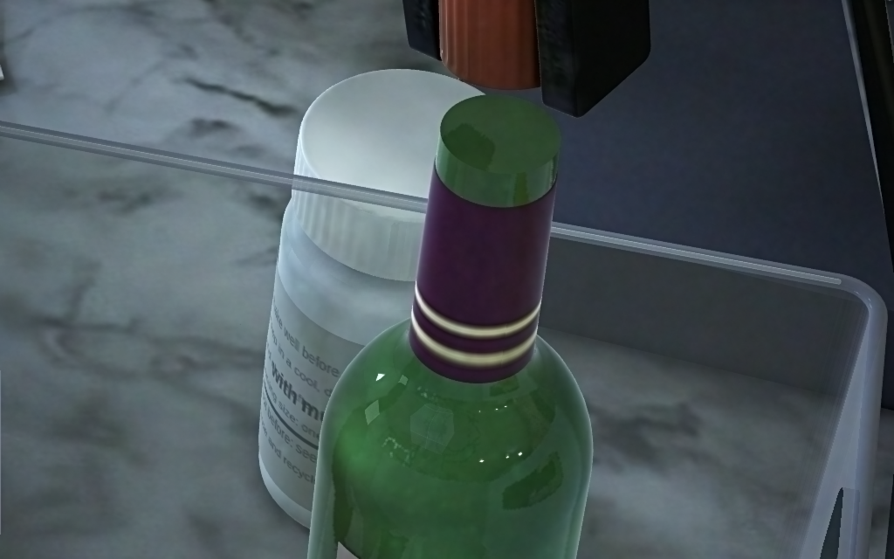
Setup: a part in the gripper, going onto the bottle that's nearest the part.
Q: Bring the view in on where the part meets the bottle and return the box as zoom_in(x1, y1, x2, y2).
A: zoom_in(310, 0, 660, 350)
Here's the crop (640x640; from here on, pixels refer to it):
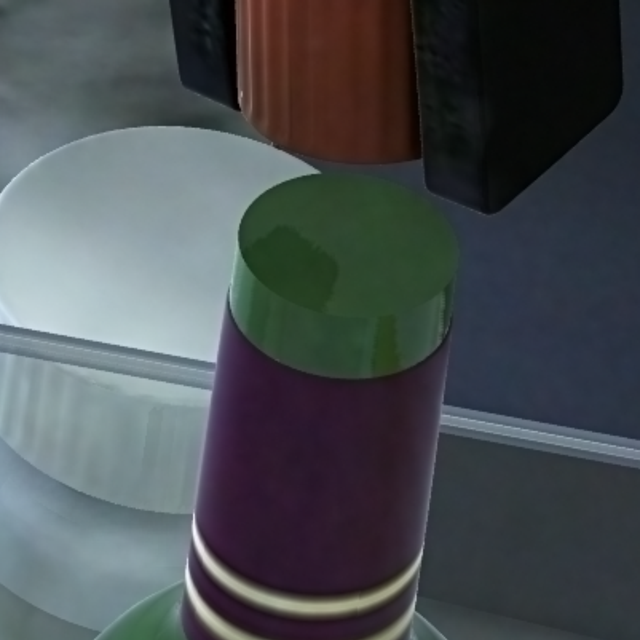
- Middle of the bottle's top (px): (348, 243)
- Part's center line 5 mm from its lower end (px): (370, 47)
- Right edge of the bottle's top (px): (460, 259)
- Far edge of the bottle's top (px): (358, 172)
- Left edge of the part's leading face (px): (238, 90)
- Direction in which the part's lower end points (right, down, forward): [0.02, 0.81, 0.59]
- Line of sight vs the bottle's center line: 50°
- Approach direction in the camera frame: [-0.10, 0.73, 0.68]
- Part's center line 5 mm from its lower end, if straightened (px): (376, 51)
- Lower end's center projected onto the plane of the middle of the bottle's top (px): (347, 258)
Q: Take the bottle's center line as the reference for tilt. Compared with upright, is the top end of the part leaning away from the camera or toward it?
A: away
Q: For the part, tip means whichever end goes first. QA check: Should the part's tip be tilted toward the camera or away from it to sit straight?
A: The tip should be tilted 6° away from the camera.
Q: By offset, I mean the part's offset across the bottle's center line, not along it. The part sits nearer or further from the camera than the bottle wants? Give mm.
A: Nearer, 2.1 mm.
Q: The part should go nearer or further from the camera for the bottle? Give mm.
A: Further, 2.1 mm.
